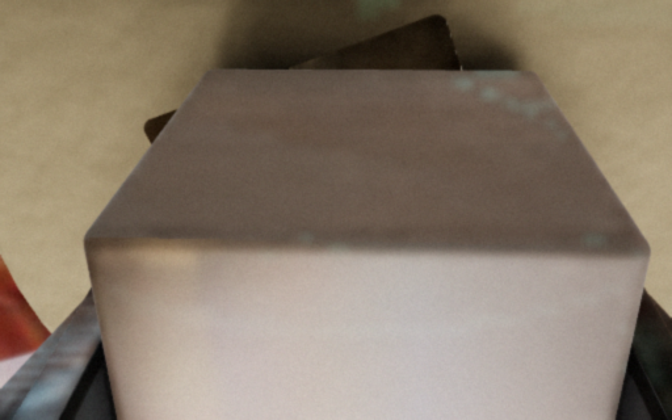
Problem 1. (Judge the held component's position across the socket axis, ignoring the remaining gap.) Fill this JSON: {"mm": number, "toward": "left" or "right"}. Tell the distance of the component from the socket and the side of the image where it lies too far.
{"mm": 4.7, "toward": "right"}

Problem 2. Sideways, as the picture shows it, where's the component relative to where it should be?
Too far right

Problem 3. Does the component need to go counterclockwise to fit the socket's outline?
Yes
